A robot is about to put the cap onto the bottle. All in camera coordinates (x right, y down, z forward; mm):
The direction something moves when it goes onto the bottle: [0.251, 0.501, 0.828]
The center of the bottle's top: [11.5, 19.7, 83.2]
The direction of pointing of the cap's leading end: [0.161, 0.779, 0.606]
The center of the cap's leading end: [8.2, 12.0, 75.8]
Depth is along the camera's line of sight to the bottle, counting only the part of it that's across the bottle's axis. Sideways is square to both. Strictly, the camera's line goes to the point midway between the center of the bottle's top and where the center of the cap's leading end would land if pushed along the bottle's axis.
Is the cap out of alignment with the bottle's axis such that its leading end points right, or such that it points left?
Left

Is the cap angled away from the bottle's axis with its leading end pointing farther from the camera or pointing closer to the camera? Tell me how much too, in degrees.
Closer, 18°

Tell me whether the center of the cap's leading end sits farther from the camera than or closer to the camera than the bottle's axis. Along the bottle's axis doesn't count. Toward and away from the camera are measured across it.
Farther
